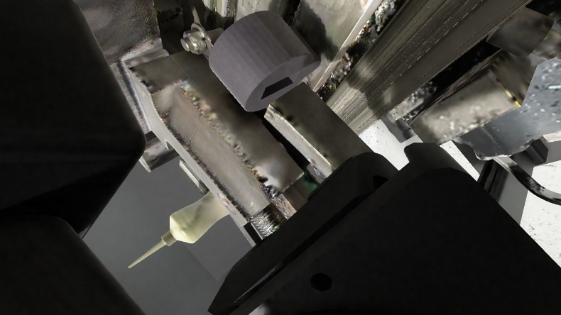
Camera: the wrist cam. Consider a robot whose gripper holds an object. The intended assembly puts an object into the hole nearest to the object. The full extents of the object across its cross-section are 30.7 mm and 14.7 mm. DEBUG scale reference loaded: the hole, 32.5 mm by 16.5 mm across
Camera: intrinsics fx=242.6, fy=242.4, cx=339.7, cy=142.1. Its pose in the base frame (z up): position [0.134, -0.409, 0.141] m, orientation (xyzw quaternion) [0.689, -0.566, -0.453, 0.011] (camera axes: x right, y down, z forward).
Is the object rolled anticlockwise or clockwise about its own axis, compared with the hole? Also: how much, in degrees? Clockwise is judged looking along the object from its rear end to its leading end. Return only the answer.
clockwise, 2 degrees
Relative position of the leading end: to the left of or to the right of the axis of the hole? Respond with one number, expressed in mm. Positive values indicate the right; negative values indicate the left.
-4.2
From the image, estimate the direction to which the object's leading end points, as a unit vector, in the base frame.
[0.61, 0.79, 0.09]
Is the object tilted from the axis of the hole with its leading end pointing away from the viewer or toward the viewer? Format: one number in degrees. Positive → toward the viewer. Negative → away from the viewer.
1
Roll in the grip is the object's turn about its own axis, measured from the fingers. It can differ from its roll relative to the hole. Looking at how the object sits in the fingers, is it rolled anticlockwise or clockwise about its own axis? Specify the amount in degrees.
anticlockwise, 36 degrees
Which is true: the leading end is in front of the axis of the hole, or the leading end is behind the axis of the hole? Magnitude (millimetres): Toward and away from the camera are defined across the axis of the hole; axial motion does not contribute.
Hard to tell from this view: somewhere between 30.0 mm in front and 20.0 mm in front. I'd look again from closer, or from another side.
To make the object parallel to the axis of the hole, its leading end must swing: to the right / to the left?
right
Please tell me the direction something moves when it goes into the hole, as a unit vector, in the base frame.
[0.65, 0.76, 0.00]
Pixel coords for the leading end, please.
(284, 98)
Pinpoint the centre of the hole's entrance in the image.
(281, 84)
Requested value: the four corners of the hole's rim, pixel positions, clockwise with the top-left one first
(265, 87), (300, 70), (293, 82), (260, 100)
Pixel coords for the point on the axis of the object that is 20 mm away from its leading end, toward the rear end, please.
(307, 121)
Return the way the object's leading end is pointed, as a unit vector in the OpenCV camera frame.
[-0.71, -0.70, -0.04]
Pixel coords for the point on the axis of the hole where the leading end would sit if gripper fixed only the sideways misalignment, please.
(294, 101)
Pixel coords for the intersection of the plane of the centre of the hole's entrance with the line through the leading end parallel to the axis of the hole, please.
(268, 79)
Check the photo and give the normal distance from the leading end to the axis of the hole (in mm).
25.2 mm
